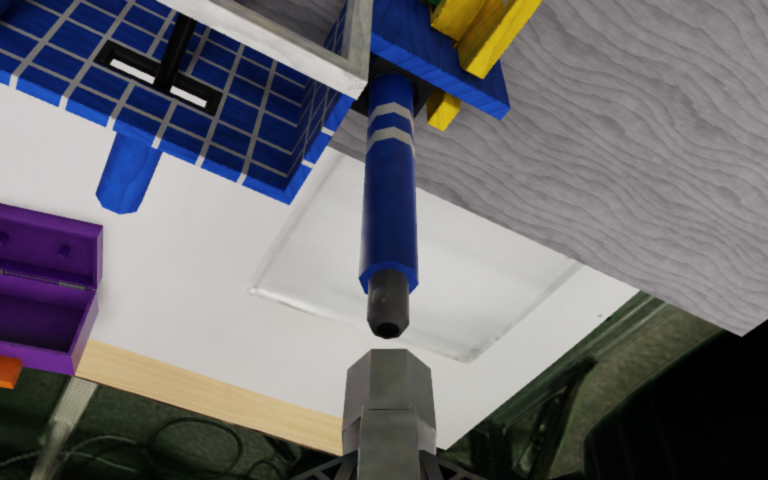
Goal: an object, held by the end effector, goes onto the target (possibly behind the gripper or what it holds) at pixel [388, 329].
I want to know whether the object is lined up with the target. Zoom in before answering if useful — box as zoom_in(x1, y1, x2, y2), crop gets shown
zoom_in(280, 220, 540, 480)
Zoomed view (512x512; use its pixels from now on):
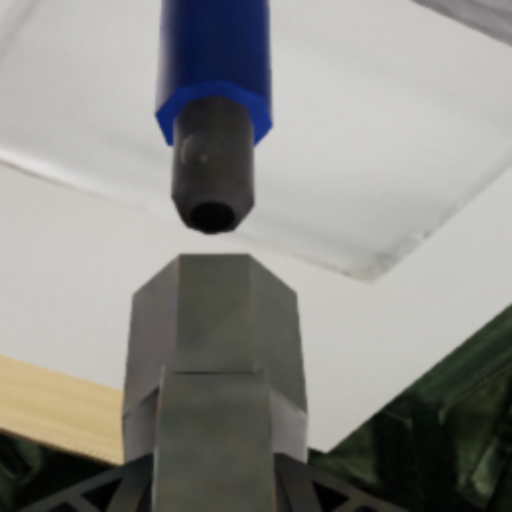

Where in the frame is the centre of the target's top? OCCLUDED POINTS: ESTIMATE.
(212, 216)

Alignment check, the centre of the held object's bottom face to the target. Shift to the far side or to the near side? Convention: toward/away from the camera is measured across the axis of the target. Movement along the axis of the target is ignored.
near side

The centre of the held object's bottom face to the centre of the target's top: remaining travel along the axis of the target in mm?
8.8 mm

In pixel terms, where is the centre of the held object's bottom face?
(215, 319)

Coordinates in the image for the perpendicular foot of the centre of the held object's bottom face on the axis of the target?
(211, 287)

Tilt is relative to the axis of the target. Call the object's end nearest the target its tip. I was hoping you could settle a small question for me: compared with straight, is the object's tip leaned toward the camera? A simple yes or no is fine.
No

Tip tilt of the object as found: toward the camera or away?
As found, the tip is tilted 17° away from the camera.

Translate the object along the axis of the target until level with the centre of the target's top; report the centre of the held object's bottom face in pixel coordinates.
(215, 248)

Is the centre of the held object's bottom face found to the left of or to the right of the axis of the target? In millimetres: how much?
right, 0.4 mm
